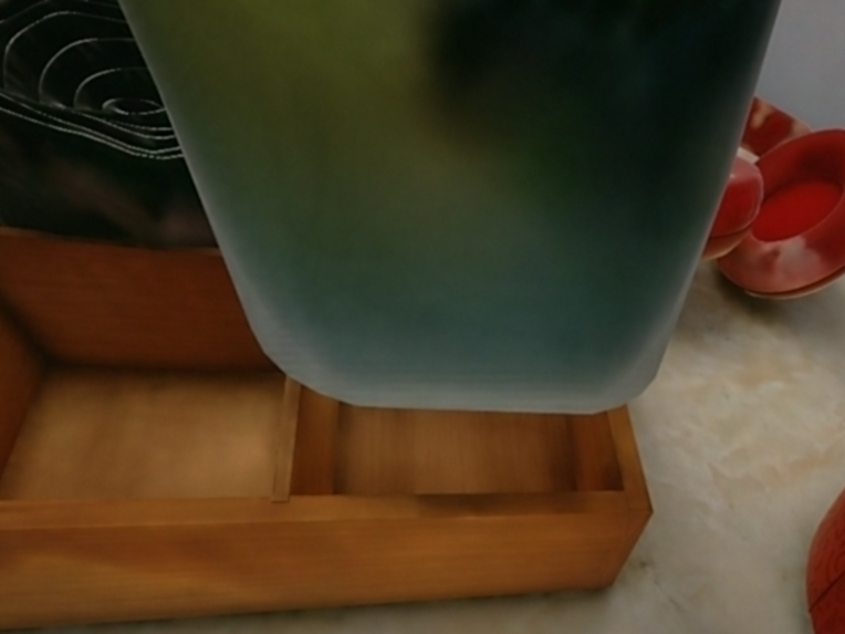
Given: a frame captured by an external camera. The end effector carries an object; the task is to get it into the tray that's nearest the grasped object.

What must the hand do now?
Shift the object 0.0019 m left and 0.0112 m farther from the camera. Then slide it straight in.
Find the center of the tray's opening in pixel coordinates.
(462, 373)
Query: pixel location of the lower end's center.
(473, 272)
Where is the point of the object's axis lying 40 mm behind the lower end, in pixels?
(482, 41)
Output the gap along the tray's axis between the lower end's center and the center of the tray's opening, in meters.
0.0407 m
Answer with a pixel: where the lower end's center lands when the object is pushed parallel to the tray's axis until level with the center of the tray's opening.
(468, 403)
